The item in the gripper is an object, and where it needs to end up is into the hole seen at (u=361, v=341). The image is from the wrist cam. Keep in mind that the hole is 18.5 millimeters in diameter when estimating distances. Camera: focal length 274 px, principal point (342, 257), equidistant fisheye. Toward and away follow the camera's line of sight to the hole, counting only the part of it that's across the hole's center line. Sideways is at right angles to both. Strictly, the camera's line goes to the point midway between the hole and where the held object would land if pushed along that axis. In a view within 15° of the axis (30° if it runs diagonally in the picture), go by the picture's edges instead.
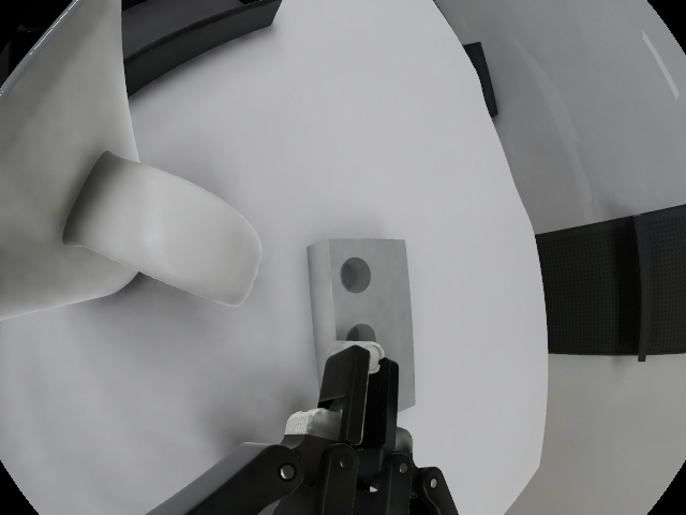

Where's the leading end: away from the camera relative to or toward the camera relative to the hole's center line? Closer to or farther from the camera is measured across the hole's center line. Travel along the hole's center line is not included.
toward
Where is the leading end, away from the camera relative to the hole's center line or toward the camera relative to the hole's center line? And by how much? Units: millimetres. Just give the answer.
toward, 11.0 mm
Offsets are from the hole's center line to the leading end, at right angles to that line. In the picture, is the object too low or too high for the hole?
It's too low in the picture.
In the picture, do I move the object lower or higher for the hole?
Move it higher in the picture.
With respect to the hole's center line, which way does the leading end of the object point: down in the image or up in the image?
down
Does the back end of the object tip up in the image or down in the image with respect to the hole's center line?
up
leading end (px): (338, 354)
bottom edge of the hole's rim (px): (355, 358)
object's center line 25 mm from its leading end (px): (368, 357)
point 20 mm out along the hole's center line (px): (385, 347)
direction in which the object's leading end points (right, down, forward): [-0.49, 0.25, 0.83]
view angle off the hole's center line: 34°
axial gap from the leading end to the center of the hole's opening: 1.2 mm
